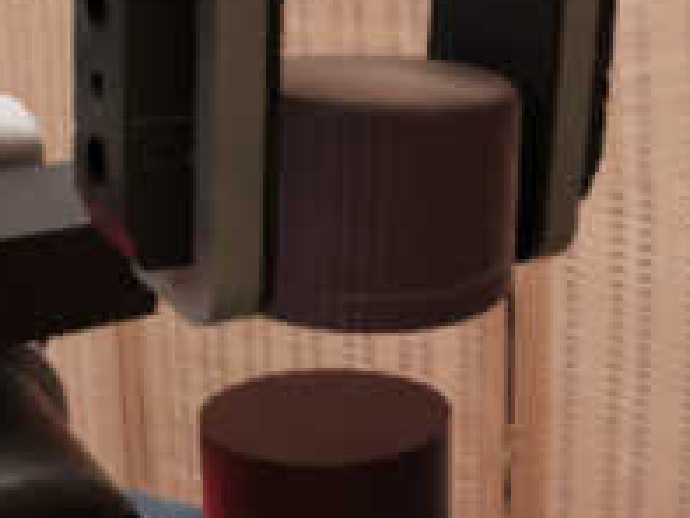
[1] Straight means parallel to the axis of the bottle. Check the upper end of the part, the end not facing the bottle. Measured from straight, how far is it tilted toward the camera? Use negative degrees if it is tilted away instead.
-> 4°

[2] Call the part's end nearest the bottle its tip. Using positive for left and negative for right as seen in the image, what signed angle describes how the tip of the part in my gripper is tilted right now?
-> 3°

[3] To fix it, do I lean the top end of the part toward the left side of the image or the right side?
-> Left side

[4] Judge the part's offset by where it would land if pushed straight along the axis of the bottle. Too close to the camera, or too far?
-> Too far.

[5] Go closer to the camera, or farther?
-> Closer.

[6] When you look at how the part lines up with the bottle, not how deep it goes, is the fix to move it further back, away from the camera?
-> No

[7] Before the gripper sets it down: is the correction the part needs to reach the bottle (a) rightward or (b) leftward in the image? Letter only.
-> b

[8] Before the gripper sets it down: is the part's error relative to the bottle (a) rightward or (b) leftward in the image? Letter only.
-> a

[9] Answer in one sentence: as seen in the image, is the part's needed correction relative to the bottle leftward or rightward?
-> Its needed correction is leftward.
